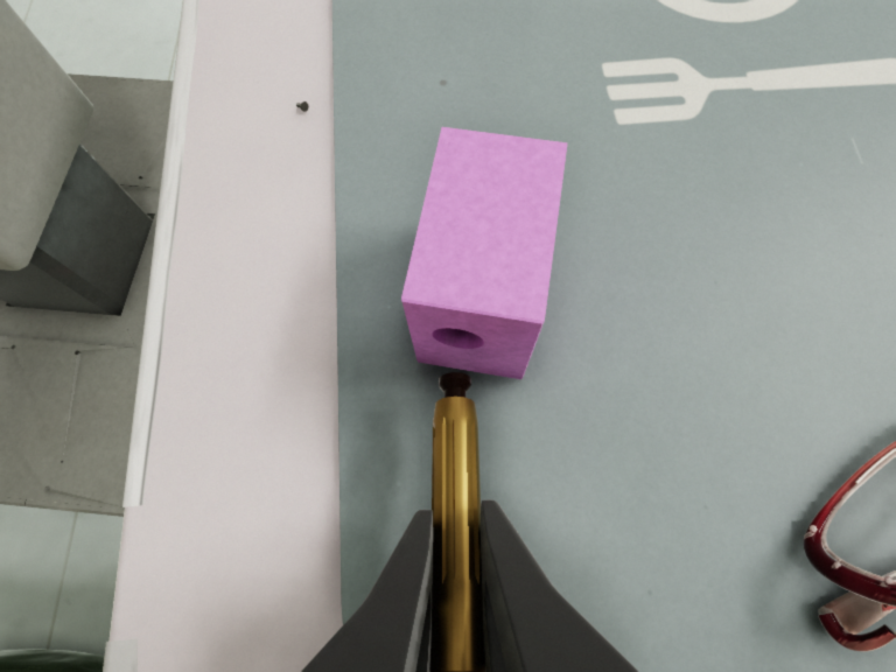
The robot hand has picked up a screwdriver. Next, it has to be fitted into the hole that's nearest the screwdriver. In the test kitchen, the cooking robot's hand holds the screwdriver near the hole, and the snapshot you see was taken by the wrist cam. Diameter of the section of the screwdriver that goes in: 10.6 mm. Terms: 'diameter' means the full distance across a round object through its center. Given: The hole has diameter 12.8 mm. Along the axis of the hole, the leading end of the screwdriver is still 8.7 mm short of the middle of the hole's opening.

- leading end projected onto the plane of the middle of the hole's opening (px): (461, 345)
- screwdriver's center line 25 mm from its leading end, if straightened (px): (435, 482)
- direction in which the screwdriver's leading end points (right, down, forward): [0.00, -0.85, 0.52]

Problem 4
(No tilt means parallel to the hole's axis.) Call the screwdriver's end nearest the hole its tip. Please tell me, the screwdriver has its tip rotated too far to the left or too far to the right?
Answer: Too far to the left.

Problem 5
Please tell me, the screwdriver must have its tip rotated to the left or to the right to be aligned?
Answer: To the right.
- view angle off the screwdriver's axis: 63°
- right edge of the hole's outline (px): (484, 343)
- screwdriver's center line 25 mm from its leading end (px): (456, 480)
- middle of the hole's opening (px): (457, 338)

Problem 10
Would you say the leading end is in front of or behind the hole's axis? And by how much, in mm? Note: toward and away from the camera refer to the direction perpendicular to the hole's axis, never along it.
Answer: behind, 4.7 mm

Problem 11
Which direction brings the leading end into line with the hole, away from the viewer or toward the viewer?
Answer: toward
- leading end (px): (454, 378)

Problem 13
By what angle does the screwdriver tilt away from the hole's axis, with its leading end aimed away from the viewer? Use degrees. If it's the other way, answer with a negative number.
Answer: 12

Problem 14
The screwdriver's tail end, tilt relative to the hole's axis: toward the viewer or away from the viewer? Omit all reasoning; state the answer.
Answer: toward
